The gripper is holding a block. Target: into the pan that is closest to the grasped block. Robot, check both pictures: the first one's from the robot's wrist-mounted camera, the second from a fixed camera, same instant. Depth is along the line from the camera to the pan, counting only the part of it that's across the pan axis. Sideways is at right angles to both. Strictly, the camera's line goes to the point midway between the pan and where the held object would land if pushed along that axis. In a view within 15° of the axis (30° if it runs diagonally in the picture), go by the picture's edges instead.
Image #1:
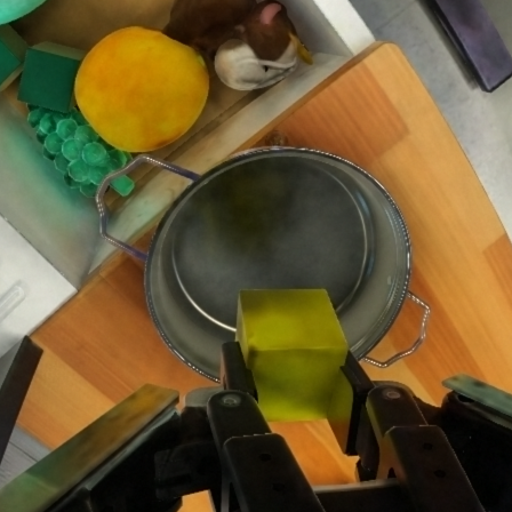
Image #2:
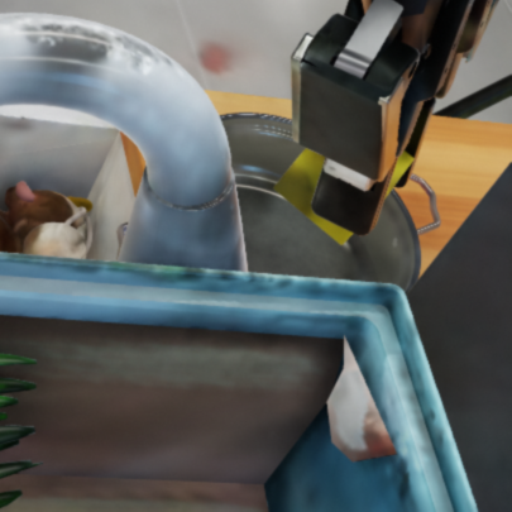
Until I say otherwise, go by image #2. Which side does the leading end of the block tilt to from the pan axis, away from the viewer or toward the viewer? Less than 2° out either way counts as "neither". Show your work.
Leading end at [322, 196]
10 mm back along its center line: [337, 180]
If it were straight, that would be at [334, 178]
The difference has a component of 0.1 px toward the viewer
At about 1.86 px/mm, that's 0.1 / 1.86 = 0.1 mm
Its rear end leans asin(0.1 / 10) = 1° that way, so its leading end points away from the viewer
Answer: neither

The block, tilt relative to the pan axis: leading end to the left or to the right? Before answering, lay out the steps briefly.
Leading end at [322, 196]
10 mm back along its center line: [337, 180]
If it were straight, that would be at [334, 178]
The difference has a component of 3.7 px to the right
At about 2.94 px/mm, that's 3.7 / 2.94 = 1.3 mm
Its rear end leans asin(1.3 / 10) = 7° that way, so its leading end points to the left
Answer: Left

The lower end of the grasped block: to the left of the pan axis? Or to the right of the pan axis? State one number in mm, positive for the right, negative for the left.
5.7

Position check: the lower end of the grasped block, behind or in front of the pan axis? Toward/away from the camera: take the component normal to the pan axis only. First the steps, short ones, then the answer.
Image #2: leading end at [322, 196], pan at [293, 213]
Image #1: leading end at [278, 326], pan at [283, 284]
Let g be the gap along the axis, d the offset away from image #2's camera, and s the offset to the right in image #2
s ≈ 5.7 mm
In image #2 it looks 10.4 mm out along the axis: 0.75 g + 0.67 d = 10.4
In image #1 it looks -6.8 mm across the axis (right is positive): 0.95 d - 0.33 s = -6.8
Solving: g = 18.5 mm, d = -5.2 mm
Answer: In front
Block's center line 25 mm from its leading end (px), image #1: [291, 378]
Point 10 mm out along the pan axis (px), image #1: [288, 297]
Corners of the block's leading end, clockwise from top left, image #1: [238, 288], [326, 287], [312, 358], [233, 361]
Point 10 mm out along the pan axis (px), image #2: [304, 195]
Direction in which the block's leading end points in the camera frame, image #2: [-0.39, 0.64, 0.67]
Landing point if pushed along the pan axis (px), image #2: [302, 230]
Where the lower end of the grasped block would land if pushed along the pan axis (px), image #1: [269, 299]

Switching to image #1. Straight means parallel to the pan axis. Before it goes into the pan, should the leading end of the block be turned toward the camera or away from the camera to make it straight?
away
